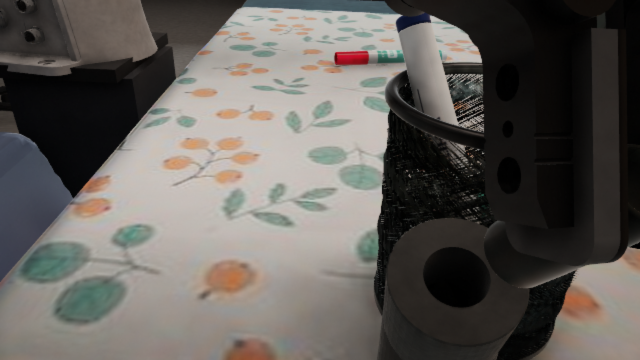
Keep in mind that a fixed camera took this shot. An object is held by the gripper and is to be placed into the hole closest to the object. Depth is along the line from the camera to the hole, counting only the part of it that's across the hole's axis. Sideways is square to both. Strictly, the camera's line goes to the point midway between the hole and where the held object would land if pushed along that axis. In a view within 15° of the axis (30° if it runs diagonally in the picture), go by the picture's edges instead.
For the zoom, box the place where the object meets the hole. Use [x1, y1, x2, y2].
[290, 10, 640, 360]
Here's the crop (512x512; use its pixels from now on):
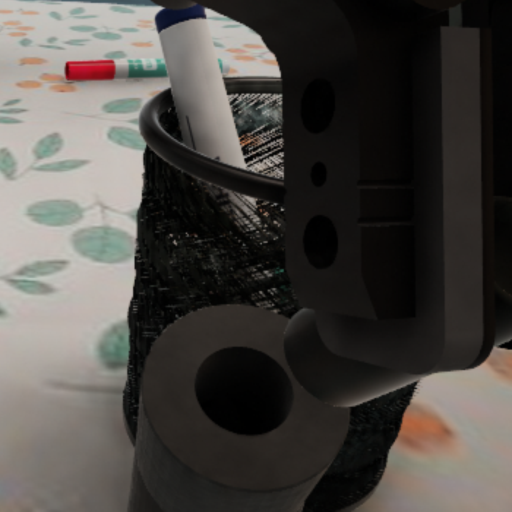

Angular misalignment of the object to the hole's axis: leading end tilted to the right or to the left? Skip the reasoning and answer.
Left

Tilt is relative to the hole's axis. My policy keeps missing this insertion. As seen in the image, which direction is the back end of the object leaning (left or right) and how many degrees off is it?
Right, 20 degrees

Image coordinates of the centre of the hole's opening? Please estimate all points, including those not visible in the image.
(243, 389)

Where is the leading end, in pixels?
(330, 355)

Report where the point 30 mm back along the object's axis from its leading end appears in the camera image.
(465, 284)

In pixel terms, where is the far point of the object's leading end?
(347, 315)

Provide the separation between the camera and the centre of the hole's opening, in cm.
14.0 cm

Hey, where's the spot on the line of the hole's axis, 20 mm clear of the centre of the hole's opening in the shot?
(261, 336)

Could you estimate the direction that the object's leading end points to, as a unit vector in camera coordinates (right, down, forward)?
[-0.21, 0.43, 0.88]

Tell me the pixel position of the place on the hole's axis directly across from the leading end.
(259, 343)

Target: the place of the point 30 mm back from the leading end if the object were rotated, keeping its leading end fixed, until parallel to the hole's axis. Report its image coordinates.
(388, 245)

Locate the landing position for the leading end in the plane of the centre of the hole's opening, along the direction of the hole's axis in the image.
(307, 400)
